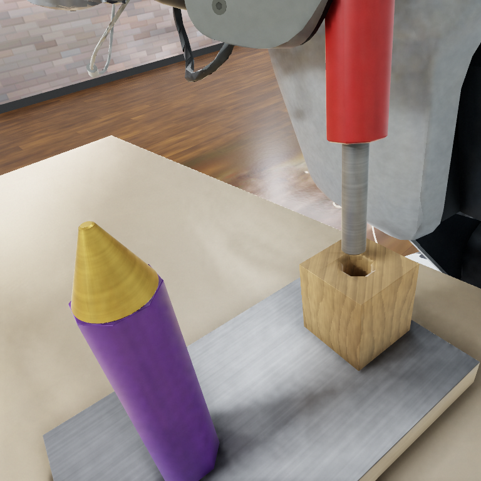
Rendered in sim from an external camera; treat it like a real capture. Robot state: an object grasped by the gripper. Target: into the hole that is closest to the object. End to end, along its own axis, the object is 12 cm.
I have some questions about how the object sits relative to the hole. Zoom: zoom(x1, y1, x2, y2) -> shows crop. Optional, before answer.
zoom(270, 150, 430, 310)
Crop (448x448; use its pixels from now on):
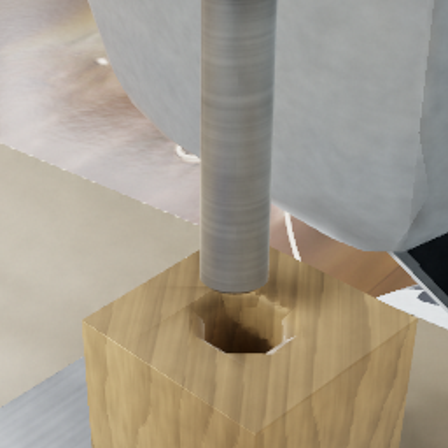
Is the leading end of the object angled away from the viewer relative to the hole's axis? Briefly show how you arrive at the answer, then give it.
Leading end at (233, 281)
30 mm back along its center line: (237, 53)
If it were straight, that would be at (238, 69)
The difference has a component of 19.8 px away from the viewer
At about 3.84 px/mm, that's 19.8 / 3.84 = 5.2 mm
Its top leans asin(5.2 / 30) = 10° that way, so its leading end points toward the viewer
So: no
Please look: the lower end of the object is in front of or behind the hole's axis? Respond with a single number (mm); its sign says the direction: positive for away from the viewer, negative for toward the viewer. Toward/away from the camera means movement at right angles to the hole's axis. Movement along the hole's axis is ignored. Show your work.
Leading end at (233, 281), hole at (243, 318)
Gap along the axis ≈ 5.0 mm
Pushed straight in, it lands at (233, 311)
Its miss has a component of 6.6 px away from the viewer
Scale that way ≈ 4.78 px/mm
Offset = 6.6 / 4.78 = 1.4 mm
So: 1.4
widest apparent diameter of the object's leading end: 68 px
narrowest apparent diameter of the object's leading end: 30 px
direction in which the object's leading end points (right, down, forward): [0.11, 0.90, 0.42]
